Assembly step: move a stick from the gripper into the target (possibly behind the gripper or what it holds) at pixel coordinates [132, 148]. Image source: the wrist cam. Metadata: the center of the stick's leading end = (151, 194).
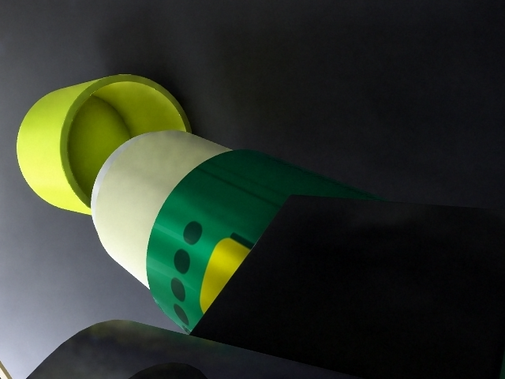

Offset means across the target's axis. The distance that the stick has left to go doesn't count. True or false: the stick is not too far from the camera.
True

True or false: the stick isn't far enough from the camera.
True

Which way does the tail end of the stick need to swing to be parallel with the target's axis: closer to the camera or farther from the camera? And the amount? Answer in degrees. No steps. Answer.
2° closer

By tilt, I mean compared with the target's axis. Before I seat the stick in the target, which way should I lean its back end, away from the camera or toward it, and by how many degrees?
Toward the camera, by 2 degrees.

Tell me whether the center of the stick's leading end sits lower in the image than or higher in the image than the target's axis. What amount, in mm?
9 mm lower

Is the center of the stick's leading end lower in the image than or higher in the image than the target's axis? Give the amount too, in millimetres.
9 mm lower

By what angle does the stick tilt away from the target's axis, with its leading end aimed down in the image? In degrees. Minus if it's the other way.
-14

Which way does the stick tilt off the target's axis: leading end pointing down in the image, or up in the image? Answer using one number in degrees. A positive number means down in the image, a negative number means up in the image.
-14

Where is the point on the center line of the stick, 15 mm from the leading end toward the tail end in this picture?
(195, 220)

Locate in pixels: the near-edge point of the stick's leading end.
(89, 194)

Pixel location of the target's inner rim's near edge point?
(66, 143)

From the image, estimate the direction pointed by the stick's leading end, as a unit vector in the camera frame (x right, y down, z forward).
[-0.62, -0.29, 0.73]

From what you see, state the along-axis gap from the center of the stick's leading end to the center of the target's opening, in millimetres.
13

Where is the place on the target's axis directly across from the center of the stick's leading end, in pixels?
(164, 148)

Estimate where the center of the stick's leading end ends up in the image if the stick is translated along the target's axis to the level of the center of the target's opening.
(120, 191)

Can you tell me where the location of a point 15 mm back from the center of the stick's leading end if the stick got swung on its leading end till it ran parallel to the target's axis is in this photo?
(194, 199)
